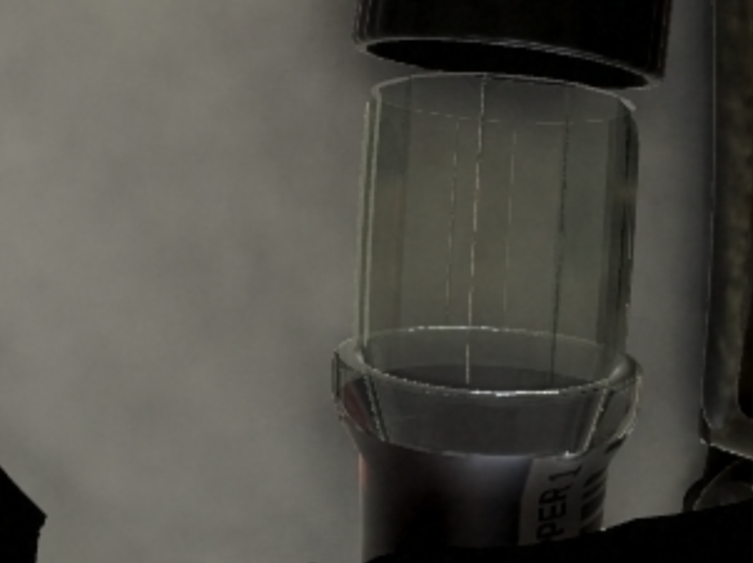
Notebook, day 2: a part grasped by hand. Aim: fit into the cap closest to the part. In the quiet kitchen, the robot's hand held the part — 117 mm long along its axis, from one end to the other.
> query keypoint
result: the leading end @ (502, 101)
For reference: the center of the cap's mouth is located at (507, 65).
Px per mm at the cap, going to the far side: 0.8
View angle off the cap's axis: 83°
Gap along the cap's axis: 0.005 m
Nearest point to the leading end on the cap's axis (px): (502, 101)
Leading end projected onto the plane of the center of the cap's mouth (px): (507, 65)
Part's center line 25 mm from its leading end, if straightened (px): (482, 278)
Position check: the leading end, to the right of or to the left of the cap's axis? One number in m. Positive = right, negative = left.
0.000
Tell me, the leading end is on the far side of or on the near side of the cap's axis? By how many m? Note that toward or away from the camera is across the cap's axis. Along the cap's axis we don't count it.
Unclear from this view: somewhere between 0.004 m to the near side and 0.009 m to the far side. A closer look or another angle would help.
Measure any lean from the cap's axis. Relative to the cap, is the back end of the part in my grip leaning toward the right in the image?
Yes
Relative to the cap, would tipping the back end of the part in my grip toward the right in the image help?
No
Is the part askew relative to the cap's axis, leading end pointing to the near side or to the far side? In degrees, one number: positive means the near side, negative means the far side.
-7
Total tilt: 7°
